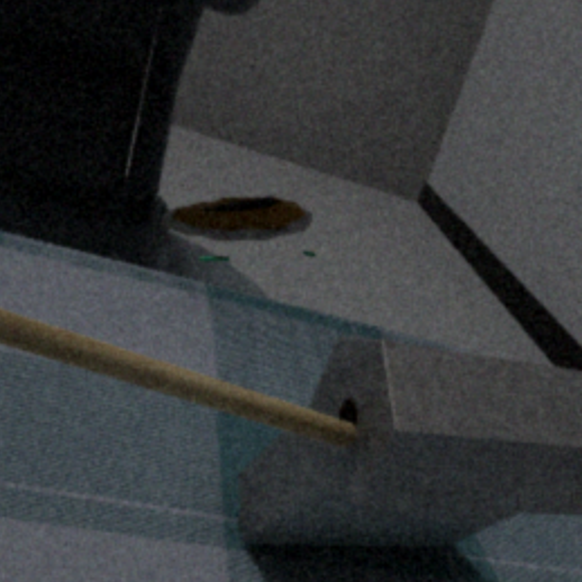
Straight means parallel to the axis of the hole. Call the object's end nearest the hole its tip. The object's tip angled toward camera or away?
away

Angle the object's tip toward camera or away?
toward

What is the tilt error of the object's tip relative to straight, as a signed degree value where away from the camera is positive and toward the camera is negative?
+3°

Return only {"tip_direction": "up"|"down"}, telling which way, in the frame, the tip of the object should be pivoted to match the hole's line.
{"tip_direction": "up"}

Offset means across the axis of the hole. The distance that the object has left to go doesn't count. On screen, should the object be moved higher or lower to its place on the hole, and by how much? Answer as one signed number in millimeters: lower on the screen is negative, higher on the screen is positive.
+3.4 mm

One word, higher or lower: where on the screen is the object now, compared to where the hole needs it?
lower

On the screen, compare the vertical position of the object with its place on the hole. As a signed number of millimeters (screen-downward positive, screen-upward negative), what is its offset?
+3.4 mm

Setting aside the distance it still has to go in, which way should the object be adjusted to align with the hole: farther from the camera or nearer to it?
Farther
